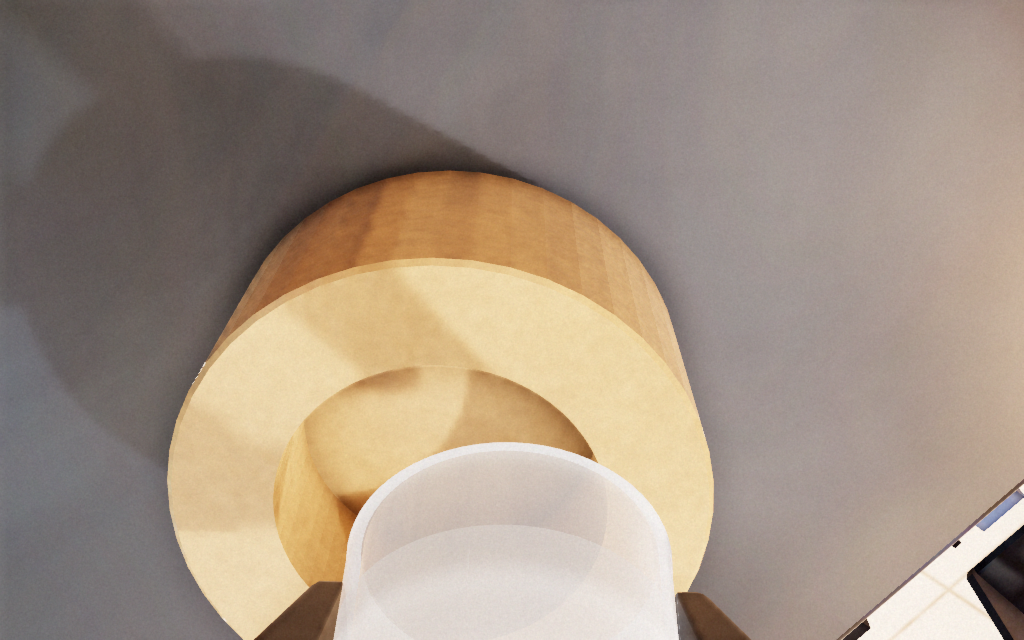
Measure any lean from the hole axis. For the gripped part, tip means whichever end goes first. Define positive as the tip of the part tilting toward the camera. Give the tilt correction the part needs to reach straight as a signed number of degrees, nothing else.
-8
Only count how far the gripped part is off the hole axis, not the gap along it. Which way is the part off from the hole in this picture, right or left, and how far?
Right, 8.2 mm
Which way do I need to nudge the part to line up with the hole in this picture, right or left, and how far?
Left, 8.2 mm
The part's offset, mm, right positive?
8.2 mm
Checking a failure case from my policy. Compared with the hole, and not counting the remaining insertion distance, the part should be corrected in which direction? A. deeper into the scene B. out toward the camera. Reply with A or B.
A
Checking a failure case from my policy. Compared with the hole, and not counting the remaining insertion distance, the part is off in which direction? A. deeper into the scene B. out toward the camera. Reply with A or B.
B
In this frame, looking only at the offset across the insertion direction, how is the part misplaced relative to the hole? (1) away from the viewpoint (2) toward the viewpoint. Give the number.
2
